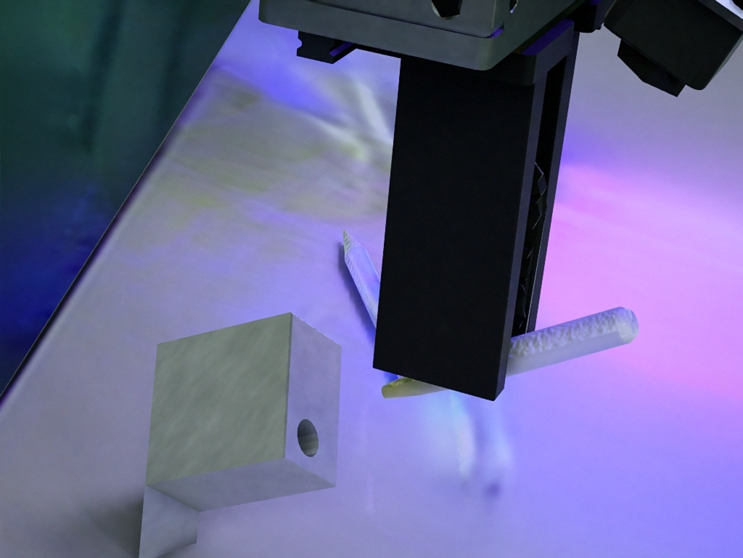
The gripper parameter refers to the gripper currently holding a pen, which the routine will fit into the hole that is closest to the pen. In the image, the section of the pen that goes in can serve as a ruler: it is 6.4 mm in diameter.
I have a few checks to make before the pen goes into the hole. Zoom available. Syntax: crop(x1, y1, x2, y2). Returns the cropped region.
crop(220, 270, 480, 530)
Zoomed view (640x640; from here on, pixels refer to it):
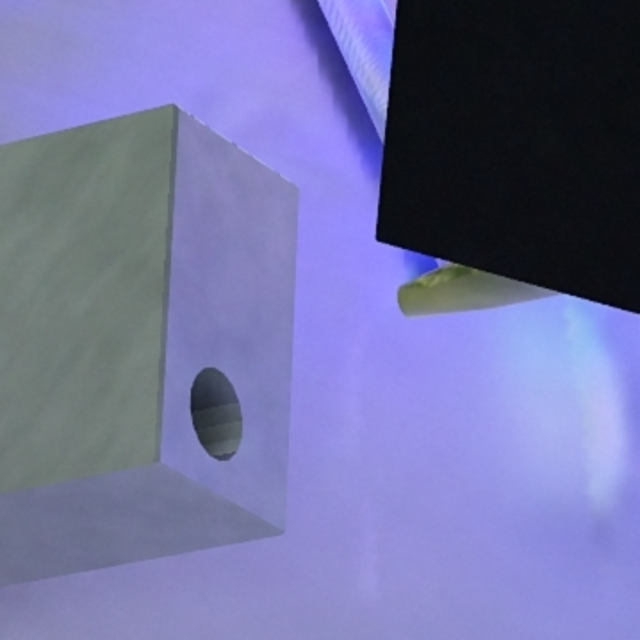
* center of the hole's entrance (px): x=216, y=414
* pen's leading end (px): x=401, y=302
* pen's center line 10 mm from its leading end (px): x=492, y=277
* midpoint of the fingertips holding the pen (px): x=573, y=214
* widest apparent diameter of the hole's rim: 95 px
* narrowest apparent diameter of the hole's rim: 50 px
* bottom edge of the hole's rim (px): x=225, y=461
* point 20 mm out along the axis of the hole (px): x=393, y=378
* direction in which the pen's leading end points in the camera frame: [-0.83, 0.26, 0.49]
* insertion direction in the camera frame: [-0.85, 0.21, 0.49]
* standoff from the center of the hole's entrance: 24.0 mm
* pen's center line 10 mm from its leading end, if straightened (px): x=494, y=283
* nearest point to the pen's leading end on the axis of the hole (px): x=430, y=370
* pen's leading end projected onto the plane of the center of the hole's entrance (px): x=187, y=347

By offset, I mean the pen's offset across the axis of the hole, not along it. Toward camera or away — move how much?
2.7 mm away from the camera.

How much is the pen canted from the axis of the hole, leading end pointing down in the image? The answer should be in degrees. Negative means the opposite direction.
3

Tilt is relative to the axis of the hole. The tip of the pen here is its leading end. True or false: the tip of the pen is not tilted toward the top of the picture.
True
